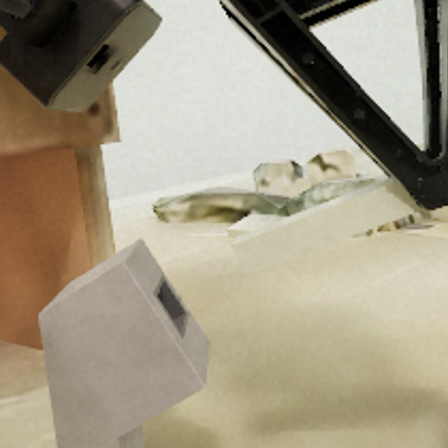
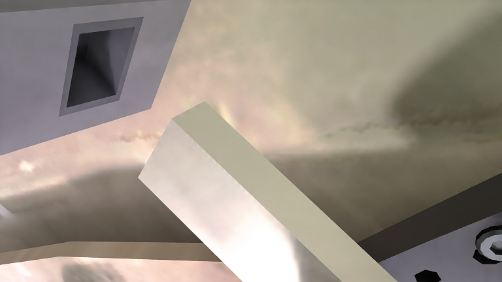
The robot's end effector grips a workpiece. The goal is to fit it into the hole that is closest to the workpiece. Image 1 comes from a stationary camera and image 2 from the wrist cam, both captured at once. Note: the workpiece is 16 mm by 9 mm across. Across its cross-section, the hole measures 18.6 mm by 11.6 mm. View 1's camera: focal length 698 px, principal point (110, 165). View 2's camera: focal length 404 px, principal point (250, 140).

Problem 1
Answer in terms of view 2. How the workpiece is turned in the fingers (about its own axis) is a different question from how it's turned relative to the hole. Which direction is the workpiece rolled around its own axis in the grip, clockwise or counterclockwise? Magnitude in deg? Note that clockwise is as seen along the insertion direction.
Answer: counterclockwise, 1°
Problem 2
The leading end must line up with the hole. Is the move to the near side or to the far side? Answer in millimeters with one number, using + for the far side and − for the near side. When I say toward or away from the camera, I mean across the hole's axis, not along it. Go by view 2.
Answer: 3.7
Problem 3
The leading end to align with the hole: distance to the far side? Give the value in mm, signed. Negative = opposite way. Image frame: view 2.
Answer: 3.7
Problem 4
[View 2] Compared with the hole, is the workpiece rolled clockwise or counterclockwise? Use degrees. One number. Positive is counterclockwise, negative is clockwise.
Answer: -4
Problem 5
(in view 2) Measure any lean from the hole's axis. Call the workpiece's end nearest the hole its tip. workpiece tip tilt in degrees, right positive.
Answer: -5
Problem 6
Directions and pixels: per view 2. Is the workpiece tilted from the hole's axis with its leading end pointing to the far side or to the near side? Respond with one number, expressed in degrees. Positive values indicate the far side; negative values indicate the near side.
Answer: -9
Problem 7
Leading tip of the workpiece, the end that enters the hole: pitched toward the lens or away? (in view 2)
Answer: Toward the lens
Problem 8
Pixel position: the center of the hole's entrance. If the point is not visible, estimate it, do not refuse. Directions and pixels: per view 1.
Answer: (172, 304)
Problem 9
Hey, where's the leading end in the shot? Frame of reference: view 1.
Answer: (240, 256)
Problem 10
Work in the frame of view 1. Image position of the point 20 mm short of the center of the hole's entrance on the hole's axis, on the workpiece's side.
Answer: (232, 268)
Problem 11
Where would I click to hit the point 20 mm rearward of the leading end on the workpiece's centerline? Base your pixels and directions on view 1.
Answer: (308, 229)
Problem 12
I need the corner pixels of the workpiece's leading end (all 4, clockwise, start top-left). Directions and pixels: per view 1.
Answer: (236, 237), (248, 265), (244, 276), (231, 245)
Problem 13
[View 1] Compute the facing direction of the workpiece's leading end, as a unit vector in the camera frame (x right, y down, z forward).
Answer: [-0.89, 0.39, 0.25]
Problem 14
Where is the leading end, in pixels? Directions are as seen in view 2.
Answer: (170, 140)
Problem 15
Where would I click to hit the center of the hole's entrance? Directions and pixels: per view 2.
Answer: (100, 68)
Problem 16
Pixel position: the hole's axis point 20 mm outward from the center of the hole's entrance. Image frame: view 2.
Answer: (159, 138)
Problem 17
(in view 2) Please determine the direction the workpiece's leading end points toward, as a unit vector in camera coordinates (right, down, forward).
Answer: [-0.73, -0.68, 0.11]
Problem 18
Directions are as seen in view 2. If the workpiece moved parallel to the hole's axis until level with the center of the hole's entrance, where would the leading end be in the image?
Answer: (97, 54)
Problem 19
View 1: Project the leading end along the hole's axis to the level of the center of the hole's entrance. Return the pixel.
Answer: (171, 297)
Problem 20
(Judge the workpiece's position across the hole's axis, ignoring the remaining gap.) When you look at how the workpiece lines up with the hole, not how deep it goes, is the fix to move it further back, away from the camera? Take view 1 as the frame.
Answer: No
